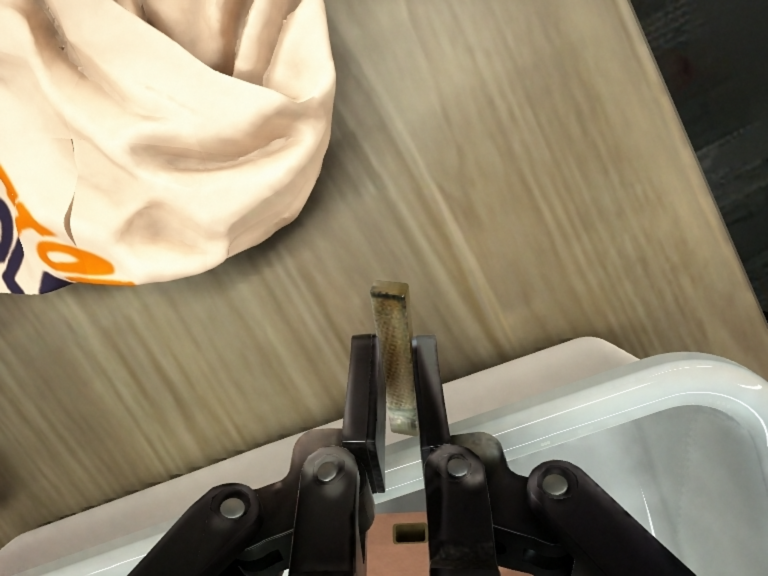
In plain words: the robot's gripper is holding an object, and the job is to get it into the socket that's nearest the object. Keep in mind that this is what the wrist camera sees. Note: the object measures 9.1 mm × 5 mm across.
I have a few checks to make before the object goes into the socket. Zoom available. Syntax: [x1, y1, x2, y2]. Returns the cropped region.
[280, 306, 550, 576]
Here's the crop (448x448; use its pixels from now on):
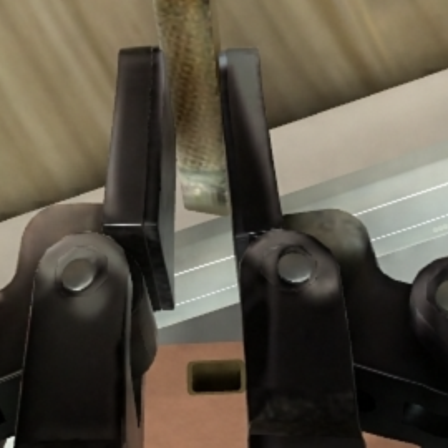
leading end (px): (209, 203)
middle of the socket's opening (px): (216, 377)
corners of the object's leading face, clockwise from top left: (189, 189), (235, 196), (229, 218), (183, 210)
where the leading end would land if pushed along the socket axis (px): (224, 386)
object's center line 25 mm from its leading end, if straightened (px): (201, 105)
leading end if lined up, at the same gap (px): (199, 195)

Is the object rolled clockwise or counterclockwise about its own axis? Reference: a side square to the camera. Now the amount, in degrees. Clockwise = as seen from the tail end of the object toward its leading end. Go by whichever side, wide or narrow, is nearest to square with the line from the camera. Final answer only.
clockwise, 19°

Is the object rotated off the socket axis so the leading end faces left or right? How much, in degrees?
right, 1°

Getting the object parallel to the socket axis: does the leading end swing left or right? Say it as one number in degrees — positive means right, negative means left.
-1

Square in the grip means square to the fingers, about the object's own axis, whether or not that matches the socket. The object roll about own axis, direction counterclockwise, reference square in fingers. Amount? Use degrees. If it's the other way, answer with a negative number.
-14

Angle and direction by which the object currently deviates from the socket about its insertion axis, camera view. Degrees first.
15° clockwise

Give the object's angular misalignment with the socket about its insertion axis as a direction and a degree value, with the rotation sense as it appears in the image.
clockwise 15 deg

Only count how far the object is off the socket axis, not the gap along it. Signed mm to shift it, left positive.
1.7 mm

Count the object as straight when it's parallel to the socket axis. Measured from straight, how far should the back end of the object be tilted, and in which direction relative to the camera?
8°, away from the camera

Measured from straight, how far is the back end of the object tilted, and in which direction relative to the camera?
8°, toward the camera

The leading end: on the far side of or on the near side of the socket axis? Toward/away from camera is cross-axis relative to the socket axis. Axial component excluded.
near side

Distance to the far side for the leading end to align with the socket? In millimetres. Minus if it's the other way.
2.4
